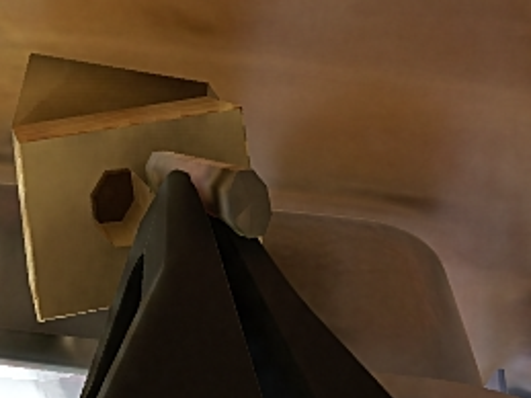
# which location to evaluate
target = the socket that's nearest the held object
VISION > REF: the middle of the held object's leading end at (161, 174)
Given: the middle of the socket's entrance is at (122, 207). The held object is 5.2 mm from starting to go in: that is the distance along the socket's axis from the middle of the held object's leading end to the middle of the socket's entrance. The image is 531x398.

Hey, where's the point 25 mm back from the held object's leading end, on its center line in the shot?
(199, 186)
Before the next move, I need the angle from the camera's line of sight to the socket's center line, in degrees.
14
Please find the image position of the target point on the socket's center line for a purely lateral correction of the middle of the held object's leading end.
(126, 212)
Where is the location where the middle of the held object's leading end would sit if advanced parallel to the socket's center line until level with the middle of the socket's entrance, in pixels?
(155, 170)
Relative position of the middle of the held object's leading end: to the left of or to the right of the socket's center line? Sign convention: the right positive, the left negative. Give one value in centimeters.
0.67
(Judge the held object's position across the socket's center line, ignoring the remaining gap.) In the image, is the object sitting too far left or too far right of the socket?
Right
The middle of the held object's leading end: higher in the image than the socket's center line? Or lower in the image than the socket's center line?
higher
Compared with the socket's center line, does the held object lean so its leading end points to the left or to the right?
left
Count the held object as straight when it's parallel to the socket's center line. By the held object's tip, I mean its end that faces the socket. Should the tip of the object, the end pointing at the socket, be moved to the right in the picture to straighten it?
Yes
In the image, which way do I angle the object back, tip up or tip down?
Tip up
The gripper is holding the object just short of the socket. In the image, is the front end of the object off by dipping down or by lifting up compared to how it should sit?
down
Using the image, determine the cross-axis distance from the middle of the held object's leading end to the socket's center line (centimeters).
0.95
